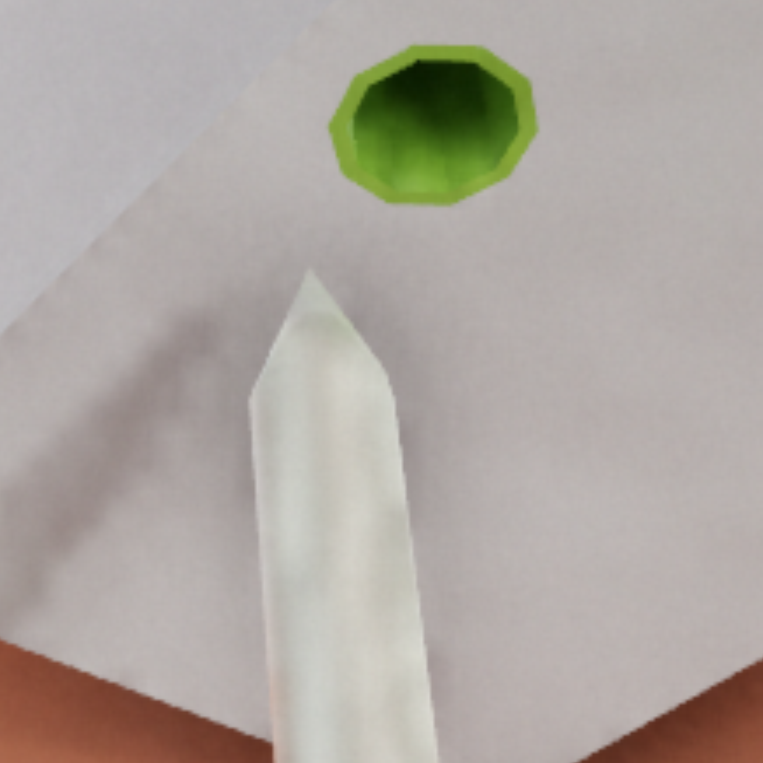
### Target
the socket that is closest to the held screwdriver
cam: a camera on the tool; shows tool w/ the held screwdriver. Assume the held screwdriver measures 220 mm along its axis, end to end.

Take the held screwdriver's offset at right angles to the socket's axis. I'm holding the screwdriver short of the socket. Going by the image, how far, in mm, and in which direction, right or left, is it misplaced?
4.8 mm, left
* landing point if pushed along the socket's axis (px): [302, 182]

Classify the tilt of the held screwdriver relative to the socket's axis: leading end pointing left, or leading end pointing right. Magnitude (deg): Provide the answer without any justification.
0.7° left

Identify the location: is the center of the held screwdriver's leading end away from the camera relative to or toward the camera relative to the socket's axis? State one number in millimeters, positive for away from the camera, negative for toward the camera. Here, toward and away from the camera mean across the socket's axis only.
+1.8

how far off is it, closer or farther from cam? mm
farther, 1.8 mm
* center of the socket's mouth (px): [433, 128]
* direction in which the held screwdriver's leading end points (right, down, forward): [-0.08, -0.84, 0.54]
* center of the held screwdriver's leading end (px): [309, 267]
